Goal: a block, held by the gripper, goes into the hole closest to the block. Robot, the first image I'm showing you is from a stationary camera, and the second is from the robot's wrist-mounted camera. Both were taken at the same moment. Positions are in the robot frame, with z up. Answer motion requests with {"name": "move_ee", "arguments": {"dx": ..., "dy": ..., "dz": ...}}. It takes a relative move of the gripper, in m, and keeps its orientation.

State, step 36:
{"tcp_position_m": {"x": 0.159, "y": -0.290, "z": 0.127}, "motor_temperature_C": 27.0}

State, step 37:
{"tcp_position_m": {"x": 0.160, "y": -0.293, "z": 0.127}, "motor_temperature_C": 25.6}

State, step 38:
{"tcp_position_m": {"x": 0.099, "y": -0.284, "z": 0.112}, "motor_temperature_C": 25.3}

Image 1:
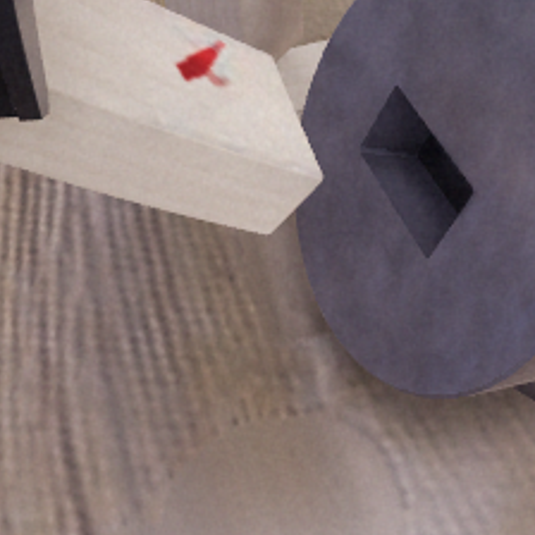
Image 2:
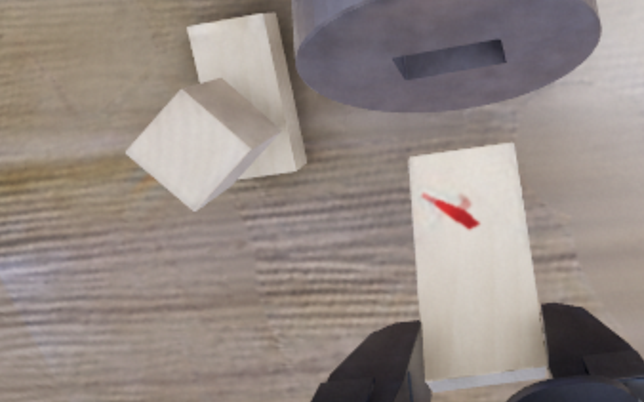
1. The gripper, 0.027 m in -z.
{"name": "move_ee", "arguments": {"dx": 0.000, "dy": 0.000, "dz": -0.027}}
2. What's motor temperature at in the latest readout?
25.3 C
